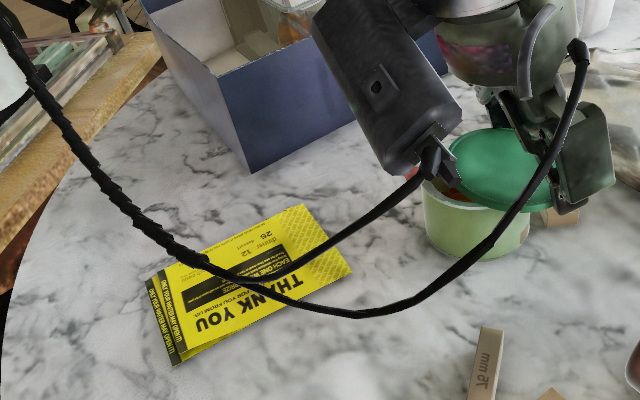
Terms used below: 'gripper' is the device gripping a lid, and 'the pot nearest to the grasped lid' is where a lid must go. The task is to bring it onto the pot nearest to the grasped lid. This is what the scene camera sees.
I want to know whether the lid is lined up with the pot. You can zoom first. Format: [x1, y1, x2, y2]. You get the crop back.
[280, 30, 640, 390]
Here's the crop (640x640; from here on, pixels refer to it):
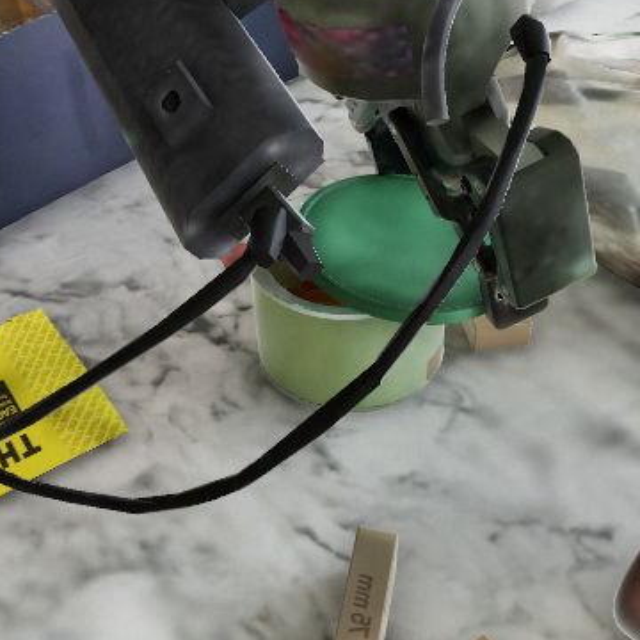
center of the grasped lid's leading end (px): (402, 249)
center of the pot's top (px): (347, 246)
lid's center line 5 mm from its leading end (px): (404, 239)
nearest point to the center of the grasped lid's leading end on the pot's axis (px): (347, 229)
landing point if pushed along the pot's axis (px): (401, 266)
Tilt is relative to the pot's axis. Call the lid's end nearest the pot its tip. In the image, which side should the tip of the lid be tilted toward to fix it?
Right
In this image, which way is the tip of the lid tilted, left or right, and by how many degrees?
Left, 10 degrees
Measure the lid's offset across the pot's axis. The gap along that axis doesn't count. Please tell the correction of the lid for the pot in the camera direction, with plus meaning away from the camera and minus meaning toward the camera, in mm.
+12.9 mm
